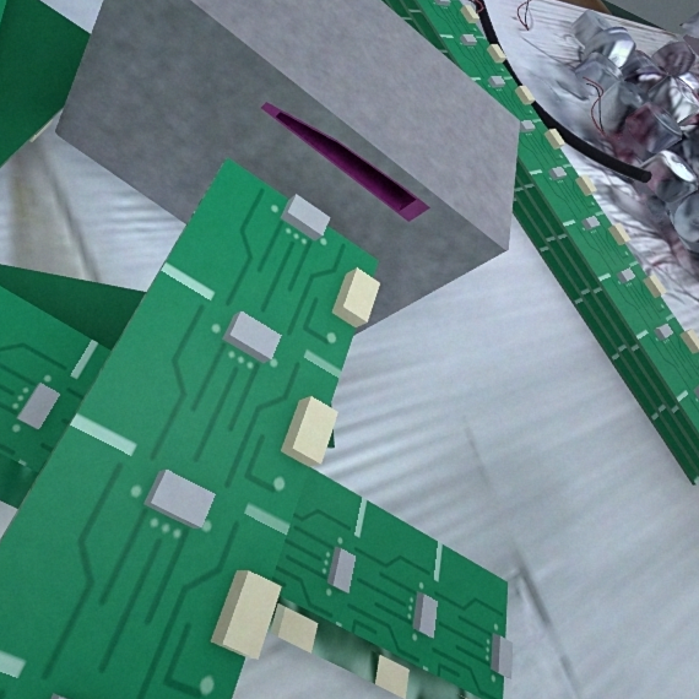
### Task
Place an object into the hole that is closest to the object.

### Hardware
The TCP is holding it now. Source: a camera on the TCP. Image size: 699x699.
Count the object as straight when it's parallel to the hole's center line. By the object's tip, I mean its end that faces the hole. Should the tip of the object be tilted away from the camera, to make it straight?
Yes

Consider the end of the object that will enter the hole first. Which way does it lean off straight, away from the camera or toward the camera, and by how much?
Toward the camera, 7°

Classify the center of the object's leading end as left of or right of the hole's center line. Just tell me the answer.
Left

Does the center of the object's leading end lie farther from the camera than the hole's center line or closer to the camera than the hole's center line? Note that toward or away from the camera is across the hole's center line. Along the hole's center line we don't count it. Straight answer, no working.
Closer
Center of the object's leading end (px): [307, 209]
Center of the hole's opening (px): [346, 158]
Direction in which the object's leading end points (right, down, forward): [0.35, -0.77, 0.53]
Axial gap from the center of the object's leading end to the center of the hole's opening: 23.8 mm
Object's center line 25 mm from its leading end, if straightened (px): [254, 329]
